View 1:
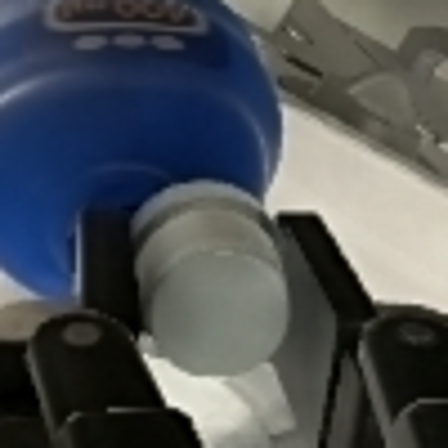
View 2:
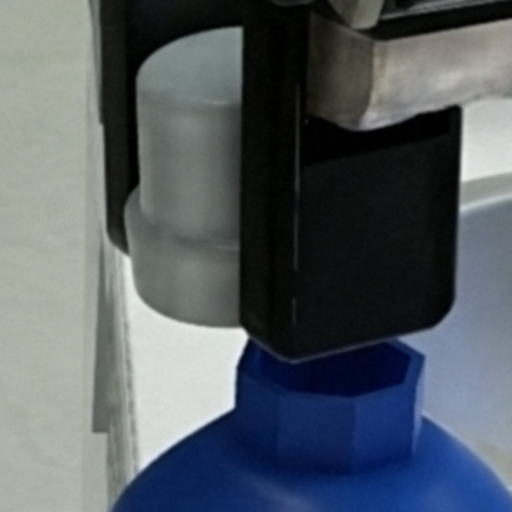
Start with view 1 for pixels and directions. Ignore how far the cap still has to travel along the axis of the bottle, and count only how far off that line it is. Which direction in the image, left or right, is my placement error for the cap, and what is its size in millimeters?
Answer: Right, 10.7 mm
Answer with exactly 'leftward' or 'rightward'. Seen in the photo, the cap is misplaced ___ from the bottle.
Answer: rightward
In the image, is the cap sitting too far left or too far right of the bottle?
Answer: Right
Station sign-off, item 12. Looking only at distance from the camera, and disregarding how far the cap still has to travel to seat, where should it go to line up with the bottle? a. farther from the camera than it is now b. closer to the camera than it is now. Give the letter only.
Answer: a
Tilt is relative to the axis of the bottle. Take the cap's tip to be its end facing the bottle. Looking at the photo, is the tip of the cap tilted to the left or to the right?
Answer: To the left.
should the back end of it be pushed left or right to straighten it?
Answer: left
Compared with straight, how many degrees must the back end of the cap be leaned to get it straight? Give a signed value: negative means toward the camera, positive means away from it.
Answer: +8°
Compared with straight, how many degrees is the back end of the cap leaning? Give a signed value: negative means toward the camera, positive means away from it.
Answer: -8°
